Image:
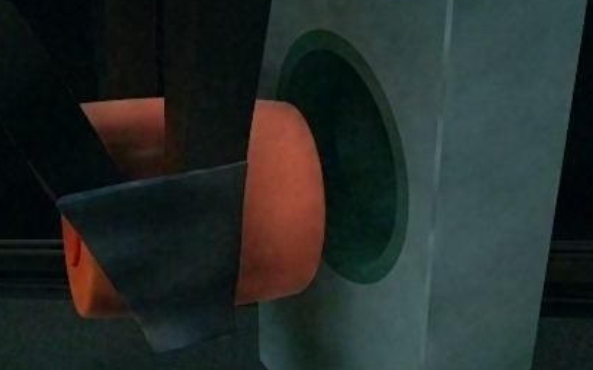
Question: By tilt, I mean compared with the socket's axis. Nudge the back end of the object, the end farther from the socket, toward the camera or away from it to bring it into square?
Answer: Toward the camera
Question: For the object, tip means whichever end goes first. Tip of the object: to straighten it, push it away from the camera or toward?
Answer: Away
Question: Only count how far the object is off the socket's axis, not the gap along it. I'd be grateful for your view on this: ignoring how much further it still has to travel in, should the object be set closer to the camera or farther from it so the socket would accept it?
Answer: closer
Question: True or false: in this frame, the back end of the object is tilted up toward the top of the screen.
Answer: True
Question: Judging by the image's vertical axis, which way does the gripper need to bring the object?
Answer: Up
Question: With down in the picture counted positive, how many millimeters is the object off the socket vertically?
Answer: 5.0 mm
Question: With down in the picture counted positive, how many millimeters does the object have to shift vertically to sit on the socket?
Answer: -5.0 mm
